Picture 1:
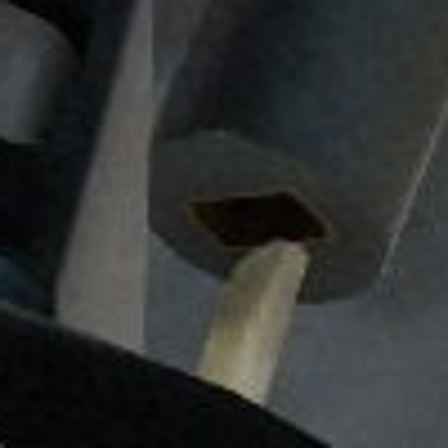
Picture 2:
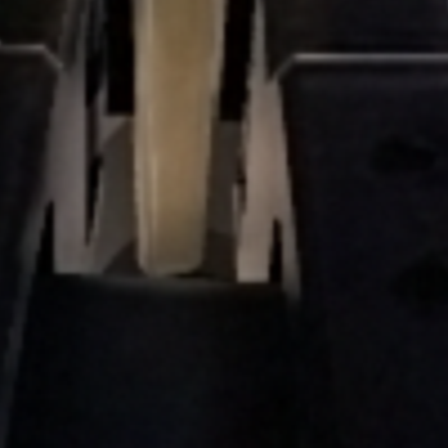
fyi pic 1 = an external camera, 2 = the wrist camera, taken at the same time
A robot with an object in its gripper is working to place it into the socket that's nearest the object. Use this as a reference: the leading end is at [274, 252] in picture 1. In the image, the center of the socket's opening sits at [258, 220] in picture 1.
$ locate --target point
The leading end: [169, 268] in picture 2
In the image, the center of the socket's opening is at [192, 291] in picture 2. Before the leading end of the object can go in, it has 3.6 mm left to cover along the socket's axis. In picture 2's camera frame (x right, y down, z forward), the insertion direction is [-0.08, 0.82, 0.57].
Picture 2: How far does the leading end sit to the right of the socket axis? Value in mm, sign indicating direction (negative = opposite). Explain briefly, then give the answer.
Leading end at [169, 268], socket at [192, 291]
Gap along the axis ≈ 3.6 mm
Pushed straight in, it lands at [166, 289]
Its miss has a component of 26.2 px left
Scale that way ≈ 8.75 px/mm
Offset = 26.2 / 8.75 = 3.0 mm
So: -3.0
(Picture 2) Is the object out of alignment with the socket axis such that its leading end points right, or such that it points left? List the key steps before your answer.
Leading end at [169, 268]
30 mm back along its center line: [177, 67]
If it were straight, that would be at [199, 69]
The difference has a component of 21.5 px left
At about 9.86 px/mm, that's 21.5 / 9.86 = 2.2 mm
Its tail end leans asin(2.2 / 30) = 4° that way, so its leading end points right
So: Right
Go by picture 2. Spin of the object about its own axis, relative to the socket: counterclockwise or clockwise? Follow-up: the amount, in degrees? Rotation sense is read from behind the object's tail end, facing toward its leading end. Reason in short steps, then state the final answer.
Across its leading end, its midline runs from [139, 273] to [199, 263]
Matched to the socket, that would run from [138, 266] to [200, 270]
So it's rolled about 18° counterclockwise
So: Counterclockwise, 18°
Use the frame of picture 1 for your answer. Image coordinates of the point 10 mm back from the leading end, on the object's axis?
[240, 354]
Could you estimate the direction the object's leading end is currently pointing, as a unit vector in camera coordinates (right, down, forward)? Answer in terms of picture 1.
[0.25, -0.76, 0.61]
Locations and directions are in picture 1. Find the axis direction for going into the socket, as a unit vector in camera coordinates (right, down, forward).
[0.31, -0.76, 0.57]
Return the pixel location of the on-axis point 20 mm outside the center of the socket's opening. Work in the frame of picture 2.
[213, 167]
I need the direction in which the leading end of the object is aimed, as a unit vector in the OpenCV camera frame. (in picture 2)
[0.00, 0.83, 0.56]
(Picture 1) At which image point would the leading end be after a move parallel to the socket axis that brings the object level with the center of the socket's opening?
[289, 216]
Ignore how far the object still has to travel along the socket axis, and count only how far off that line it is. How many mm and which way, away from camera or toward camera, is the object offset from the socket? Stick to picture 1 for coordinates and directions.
2.2 mm toward the camera.
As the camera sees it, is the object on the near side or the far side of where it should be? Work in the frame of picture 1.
the near side
